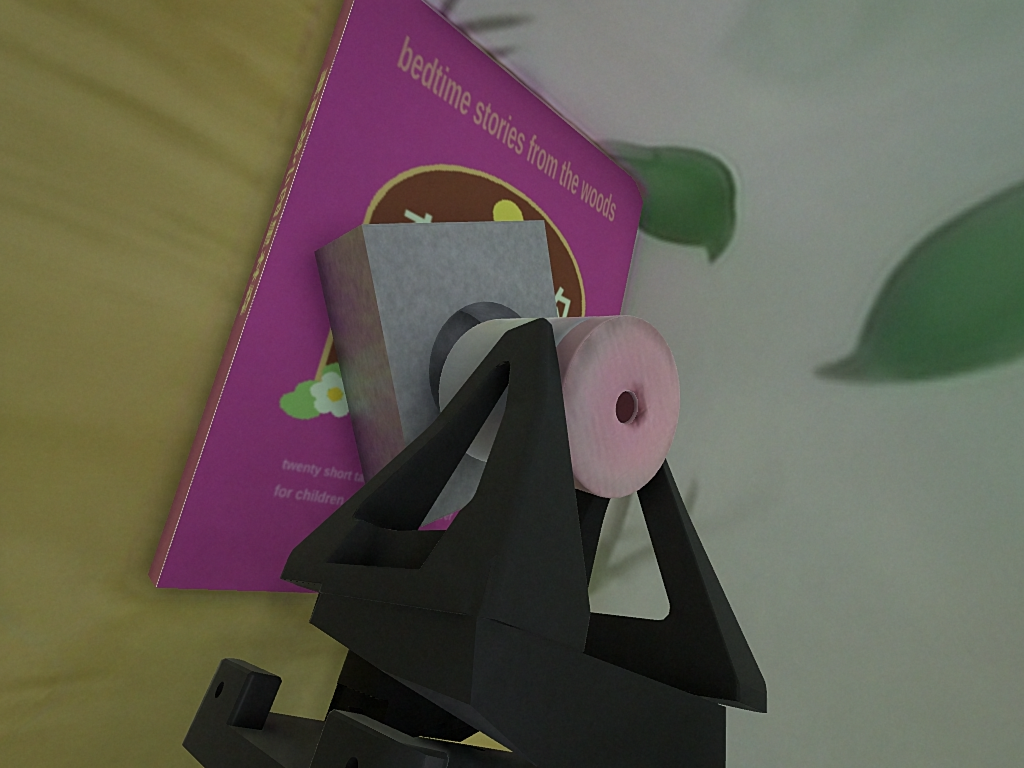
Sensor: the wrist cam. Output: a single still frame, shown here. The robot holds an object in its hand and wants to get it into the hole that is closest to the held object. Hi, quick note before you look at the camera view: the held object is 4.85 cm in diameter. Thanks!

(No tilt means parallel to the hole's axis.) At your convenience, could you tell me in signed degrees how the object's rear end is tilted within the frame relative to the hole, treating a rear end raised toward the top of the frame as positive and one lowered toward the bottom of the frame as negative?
-3°
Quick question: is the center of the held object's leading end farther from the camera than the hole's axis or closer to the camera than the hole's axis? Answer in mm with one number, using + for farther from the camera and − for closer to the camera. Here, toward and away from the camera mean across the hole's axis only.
-0.3
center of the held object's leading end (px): (499, 390)
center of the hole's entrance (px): (490, 372)
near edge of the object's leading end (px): (436, 389)
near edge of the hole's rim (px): (428, 369)
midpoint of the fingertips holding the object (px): (582, 373)
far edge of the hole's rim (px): (542, 374)
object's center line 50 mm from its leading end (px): (611, 405)
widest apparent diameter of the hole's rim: 140 px
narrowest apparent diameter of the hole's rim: 113 px
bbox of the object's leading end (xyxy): [437, 320, 550, 460]
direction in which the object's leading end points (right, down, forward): [-0.61, -0.07, 0.79]
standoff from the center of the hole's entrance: 5.4 mm
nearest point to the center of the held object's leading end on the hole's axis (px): (500, 372)
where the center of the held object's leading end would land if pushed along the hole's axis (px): (489, 390)
